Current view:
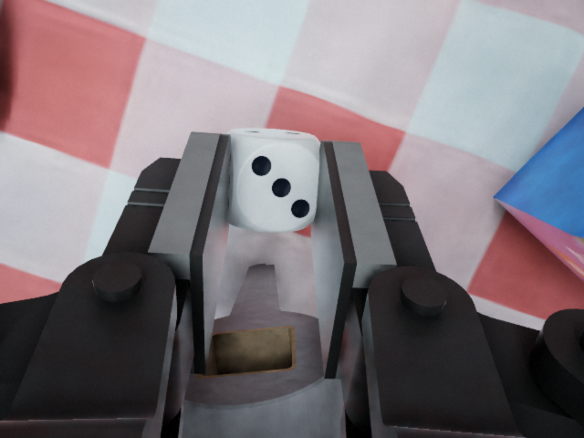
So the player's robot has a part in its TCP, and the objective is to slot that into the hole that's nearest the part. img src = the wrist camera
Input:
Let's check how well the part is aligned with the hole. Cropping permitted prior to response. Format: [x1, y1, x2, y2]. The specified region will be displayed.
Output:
[100, 98, 440, 438]
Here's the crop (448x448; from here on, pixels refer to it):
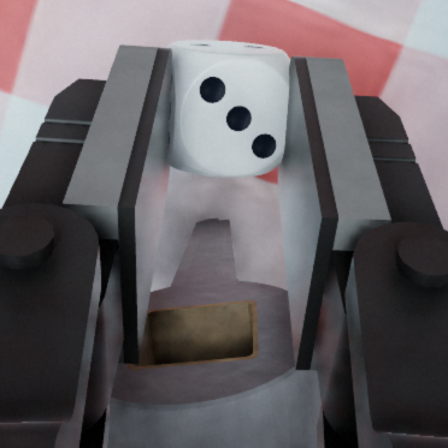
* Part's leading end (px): [220, 162]
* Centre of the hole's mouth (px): [196, 332]
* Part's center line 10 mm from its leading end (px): [224, 97]
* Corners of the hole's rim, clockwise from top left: [148, 311], [252, 302], [253, 356], [131, 367]
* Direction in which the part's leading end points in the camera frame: [-0.07, 0.96, 0.26]
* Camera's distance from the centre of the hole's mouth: 11.8 cm
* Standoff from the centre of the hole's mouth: 28 mm
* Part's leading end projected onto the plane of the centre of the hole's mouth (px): [239, 330]

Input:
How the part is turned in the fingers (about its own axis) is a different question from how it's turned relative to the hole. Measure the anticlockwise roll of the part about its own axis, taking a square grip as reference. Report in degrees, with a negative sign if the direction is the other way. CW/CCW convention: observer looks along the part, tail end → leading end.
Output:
13

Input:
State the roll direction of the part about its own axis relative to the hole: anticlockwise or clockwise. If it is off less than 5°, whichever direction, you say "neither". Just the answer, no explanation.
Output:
Anticlockwise

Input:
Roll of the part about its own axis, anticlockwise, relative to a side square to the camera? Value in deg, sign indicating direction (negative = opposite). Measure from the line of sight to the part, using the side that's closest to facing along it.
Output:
14

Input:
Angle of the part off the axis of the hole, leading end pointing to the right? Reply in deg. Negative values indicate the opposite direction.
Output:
-9

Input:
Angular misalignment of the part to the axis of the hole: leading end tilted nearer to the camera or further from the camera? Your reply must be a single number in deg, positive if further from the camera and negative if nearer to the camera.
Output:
2

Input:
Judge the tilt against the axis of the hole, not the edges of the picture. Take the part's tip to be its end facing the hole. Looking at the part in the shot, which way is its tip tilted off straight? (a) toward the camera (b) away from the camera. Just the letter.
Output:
b

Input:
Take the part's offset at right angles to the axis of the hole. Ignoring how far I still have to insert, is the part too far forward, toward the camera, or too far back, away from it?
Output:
It's too far forward.
